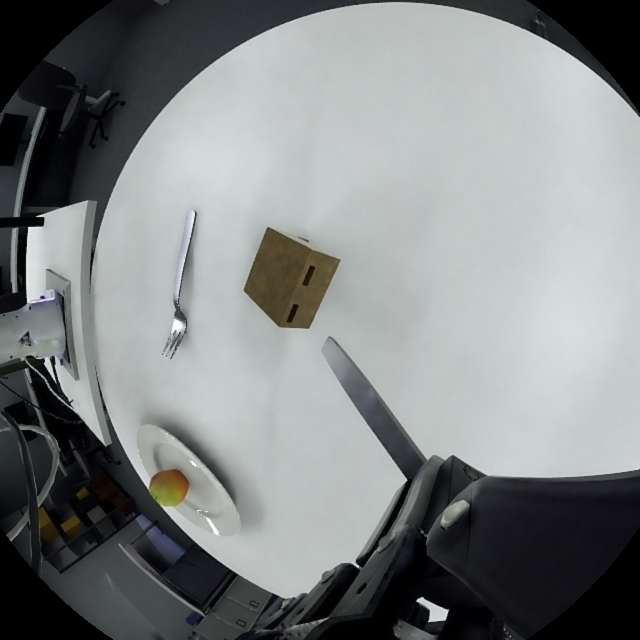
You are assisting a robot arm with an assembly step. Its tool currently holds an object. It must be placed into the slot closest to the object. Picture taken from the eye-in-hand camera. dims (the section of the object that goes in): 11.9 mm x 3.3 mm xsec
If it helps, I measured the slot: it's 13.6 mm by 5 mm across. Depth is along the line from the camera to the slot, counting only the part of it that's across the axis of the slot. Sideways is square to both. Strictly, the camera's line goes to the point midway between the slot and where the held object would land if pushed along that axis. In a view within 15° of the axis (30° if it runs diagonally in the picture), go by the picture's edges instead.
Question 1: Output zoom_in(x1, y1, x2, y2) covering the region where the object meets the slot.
zoom_in(240, 280, 390, 430)
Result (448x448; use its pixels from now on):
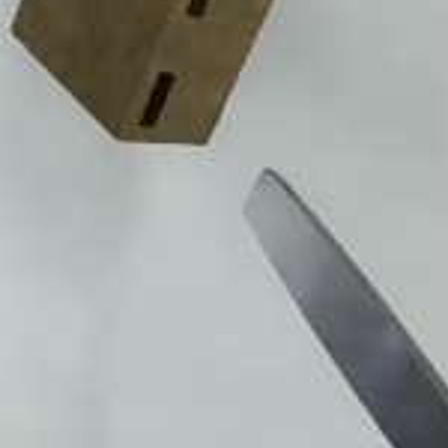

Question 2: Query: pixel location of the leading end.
(258, 190)

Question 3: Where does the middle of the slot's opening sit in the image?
(157, 100)

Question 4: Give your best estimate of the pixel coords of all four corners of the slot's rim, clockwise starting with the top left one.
(160, 71), (177, 73), (154, 127), (136, 126)

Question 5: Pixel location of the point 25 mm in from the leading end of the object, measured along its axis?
(313, 265)

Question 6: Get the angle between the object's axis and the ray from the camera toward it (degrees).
38°

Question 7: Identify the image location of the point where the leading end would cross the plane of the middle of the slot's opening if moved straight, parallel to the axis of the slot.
(156, 100)

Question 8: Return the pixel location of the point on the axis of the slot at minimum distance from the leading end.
(258, 189)

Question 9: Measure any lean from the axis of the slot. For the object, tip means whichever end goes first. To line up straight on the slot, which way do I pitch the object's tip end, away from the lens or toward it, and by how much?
Toward the lens, 20°

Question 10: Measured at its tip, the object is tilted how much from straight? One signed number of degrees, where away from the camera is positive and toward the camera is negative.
+20°

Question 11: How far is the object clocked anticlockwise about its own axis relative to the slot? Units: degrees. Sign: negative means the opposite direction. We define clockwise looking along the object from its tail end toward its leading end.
-4

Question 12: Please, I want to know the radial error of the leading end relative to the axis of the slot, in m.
0.0001 m
